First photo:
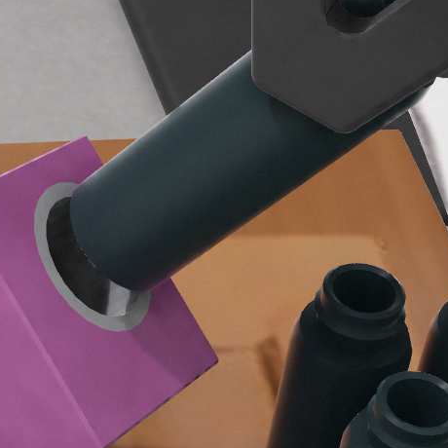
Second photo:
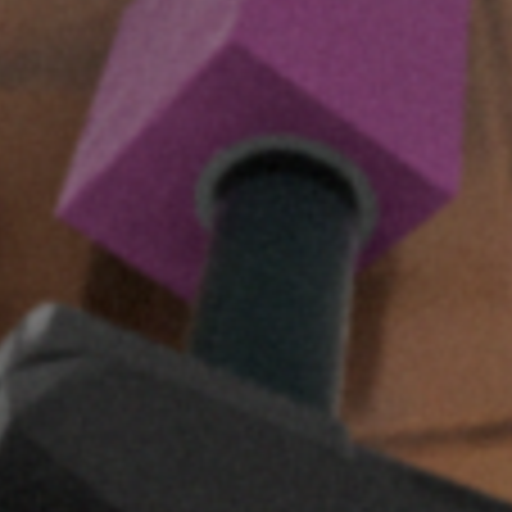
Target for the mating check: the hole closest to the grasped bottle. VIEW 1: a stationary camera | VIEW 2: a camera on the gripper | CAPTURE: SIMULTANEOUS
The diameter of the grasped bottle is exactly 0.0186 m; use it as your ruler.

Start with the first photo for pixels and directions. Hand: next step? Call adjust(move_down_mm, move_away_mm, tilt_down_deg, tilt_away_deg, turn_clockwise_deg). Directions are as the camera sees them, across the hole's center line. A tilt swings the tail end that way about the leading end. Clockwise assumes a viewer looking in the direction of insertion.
adjust(0.7, 0.0, 5, 2, 0)
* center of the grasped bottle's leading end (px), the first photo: (116, 237)
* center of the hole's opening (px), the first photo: (93, 255)
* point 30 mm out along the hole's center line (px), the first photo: (245, 165)
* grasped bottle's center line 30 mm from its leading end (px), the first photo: (257, 132)
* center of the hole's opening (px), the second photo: (285, 207)
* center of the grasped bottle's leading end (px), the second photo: (284, 230)
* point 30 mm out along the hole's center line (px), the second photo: (255, 373)
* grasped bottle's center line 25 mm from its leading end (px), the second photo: (262, 357)
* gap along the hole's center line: 5.1 mm
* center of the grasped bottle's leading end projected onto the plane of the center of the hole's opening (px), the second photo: (288, 204)
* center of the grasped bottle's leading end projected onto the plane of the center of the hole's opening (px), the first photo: (91, 251)
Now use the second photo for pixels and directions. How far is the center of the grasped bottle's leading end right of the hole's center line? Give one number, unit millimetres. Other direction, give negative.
0.4
